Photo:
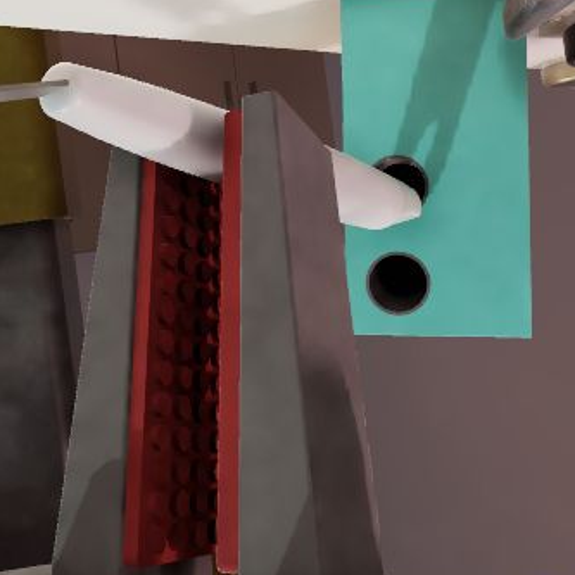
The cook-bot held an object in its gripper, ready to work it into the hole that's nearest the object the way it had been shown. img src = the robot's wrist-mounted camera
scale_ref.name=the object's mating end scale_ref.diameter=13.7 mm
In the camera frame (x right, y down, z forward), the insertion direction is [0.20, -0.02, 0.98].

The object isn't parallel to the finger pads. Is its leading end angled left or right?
Right
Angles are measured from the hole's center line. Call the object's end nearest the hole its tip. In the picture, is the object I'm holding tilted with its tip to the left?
No
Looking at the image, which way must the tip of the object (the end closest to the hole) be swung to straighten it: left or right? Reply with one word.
left
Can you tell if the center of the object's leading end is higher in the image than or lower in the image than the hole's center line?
Lower
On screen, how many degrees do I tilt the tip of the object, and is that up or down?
6°, up
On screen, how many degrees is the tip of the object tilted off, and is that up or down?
6°, down
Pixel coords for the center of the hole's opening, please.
(396, 187)
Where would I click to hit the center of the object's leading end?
(403, 210)
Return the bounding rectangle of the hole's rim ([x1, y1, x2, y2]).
[367, 158, 425, 215]
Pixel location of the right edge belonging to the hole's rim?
(425, 187)
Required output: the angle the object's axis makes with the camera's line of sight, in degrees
16
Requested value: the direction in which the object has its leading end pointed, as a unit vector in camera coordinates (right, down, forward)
[0.42, 0.09, 0.90]
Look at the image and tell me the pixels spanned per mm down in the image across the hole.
3.7
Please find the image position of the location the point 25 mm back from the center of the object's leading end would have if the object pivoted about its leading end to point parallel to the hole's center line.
(399, 212)
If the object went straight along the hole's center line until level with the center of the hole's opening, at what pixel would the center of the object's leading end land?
(403, 210)
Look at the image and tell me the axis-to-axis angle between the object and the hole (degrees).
14
